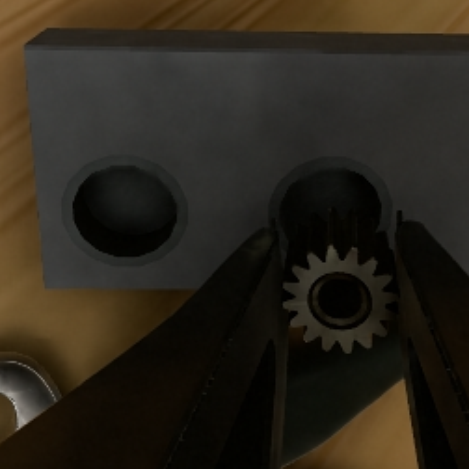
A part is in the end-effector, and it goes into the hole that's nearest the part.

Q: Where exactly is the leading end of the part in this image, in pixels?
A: [340, 255]

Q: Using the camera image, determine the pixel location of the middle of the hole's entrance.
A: [330, 213]

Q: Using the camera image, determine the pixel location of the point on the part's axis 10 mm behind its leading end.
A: [339, 289]

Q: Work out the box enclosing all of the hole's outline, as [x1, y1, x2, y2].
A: [279, 167, 381, 257]

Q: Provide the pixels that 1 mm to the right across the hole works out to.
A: 5.0

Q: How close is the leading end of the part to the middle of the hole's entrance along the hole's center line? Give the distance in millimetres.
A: 13 mm

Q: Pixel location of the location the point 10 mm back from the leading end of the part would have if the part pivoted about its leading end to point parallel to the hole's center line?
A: [349, 294]

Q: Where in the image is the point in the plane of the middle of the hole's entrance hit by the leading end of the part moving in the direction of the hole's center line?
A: [330, 213]

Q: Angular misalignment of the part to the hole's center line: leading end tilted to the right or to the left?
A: right

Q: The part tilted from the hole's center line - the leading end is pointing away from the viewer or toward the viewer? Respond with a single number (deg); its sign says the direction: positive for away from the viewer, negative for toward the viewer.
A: +6.3

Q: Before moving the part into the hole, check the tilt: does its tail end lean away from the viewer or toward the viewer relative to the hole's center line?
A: toward

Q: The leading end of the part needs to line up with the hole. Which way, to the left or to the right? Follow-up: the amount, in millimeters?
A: 0 mm

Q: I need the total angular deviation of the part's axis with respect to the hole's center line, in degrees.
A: 9.6
